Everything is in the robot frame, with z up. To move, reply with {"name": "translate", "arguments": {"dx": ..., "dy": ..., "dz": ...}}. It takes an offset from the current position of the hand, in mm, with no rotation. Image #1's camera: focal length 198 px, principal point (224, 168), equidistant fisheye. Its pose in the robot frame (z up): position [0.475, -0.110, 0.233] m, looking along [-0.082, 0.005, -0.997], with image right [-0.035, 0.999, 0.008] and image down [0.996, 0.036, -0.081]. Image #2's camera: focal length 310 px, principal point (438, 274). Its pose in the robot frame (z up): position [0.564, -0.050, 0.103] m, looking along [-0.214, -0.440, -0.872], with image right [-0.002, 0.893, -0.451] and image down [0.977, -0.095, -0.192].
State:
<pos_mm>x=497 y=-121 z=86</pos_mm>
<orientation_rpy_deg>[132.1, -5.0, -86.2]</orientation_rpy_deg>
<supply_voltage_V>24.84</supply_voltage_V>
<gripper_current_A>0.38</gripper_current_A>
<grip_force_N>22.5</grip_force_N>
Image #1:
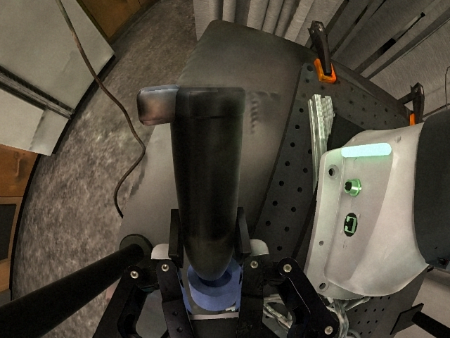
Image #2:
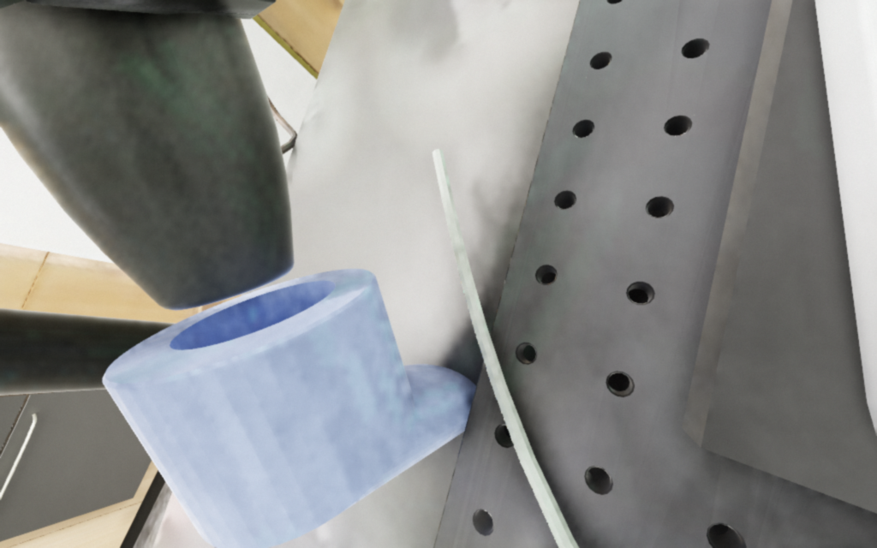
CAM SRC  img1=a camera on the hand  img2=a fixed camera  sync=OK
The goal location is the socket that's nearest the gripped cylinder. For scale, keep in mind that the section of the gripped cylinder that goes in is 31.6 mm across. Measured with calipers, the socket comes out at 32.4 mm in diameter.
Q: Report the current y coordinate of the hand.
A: -121 mm

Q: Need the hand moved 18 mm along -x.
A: {"name": "translate", "arguments": {"dx": -18, "dy": 0, "dz": 0}}

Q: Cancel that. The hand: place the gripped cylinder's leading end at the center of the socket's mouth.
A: {"name": "translate", "arguments": {"dx": 4, "dy": 4, "dz": -3}}
